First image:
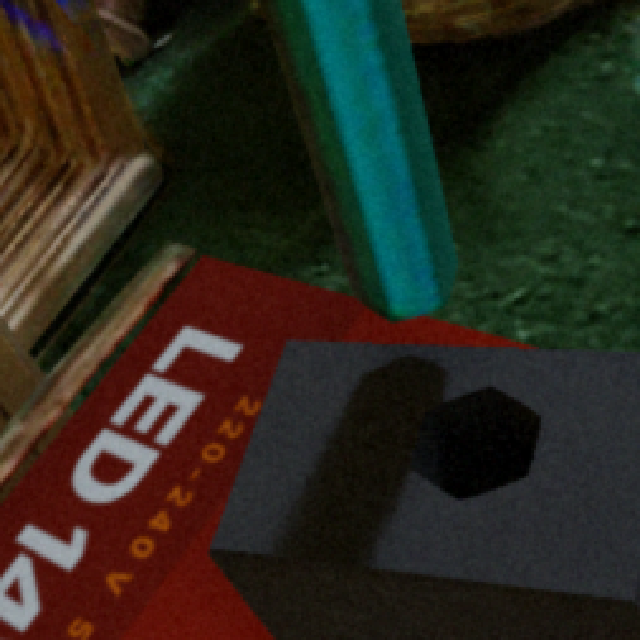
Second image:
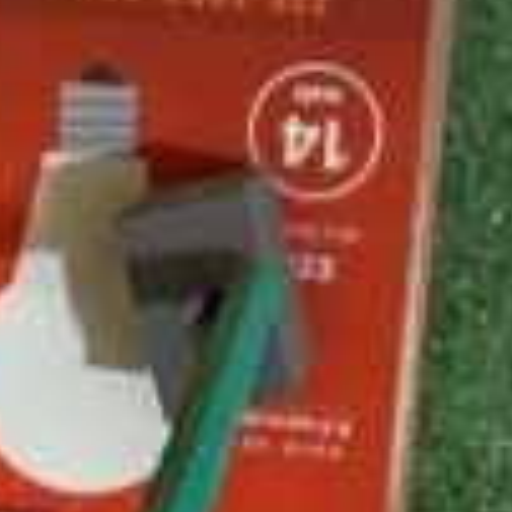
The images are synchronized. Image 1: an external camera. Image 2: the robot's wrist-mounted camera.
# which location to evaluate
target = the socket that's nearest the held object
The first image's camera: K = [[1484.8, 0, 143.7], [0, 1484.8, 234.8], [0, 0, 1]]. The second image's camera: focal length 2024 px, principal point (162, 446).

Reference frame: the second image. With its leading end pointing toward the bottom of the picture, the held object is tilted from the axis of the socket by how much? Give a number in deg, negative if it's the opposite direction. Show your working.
Leading end at (255, 287)
50 mm back along its center line: (200, 439)
If it were straight, that would be at (196, 365)
The difference has a component of 75.8 px toward the bottom of the picture
At about 8.52 px/mm, that's 75.8 / 8.52 = 8.9 mm
Its tail end leans asin(8.9 / 50) = 10° that way, so its leading end points toward the top of the picture
=> -10
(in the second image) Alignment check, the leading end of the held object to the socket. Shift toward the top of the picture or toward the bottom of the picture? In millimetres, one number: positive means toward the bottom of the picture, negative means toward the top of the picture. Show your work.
Leading end at (255, 287), socket at (214, 324)
Gap along the axis ≈ 7.3 mm
Pushed straight in, it lands at (262, 278)
Its miss has a component of 47.6 px toward the top of the picture
Scale that way ≈ 6.98 px/mm
Offset = 47.6 / 6.98 = 6.8 mm
=> 6.8
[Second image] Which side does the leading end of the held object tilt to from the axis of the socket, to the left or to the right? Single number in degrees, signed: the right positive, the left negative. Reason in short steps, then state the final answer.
Leading end at (255, 287)
50 mm back along its center line: (200, 439)
If it were straight, that would be at (196, 365)
The difference has a component of 2.9 px to the right
At about 8.66 px/mm, that's 2.9 / 8.66 = 0.3 mm
Its tail end leans asin(0.3 / 50) = 0° that way
=> 0
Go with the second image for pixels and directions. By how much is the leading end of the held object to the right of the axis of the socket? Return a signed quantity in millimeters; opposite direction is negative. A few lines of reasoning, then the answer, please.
Leading end at (255, 287), socket at (214, 324)
Gap along the axis ≈ 7.3 mm
Pushed straight in, it lands at (262, 278)
Its miss has a component of 47.1 px to the right
Scale that way ≈ 7.02 px/mm
Offset = 47.1 / 7.02 = 6.7 mm
=> 6.7
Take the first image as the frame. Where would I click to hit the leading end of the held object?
(406, 283)
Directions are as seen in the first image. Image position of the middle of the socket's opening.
(475, 441)
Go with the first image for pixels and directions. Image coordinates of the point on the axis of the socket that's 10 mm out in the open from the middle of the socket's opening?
(432, 356)
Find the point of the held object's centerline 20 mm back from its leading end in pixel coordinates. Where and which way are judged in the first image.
(356, 93)
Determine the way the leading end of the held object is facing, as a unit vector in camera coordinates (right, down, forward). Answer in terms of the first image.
[0.29, 0.61, 0.74]
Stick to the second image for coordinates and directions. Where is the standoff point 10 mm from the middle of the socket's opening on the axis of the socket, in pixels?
(203, 338)
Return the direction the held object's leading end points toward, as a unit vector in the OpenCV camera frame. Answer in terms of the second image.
[0.17, -0.42, 0.89]
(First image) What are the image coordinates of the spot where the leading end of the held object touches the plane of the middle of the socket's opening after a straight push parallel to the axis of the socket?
(437, 345)
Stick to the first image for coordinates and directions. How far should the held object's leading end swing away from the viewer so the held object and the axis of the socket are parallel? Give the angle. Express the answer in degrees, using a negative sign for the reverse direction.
-8
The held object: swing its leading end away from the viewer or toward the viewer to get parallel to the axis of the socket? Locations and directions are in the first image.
toward
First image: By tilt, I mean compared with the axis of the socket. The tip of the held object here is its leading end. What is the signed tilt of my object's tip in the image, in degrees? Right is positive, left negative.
-7°
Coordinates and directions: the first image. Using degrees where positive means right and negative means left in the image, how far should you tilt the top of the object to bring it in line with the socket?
-7°
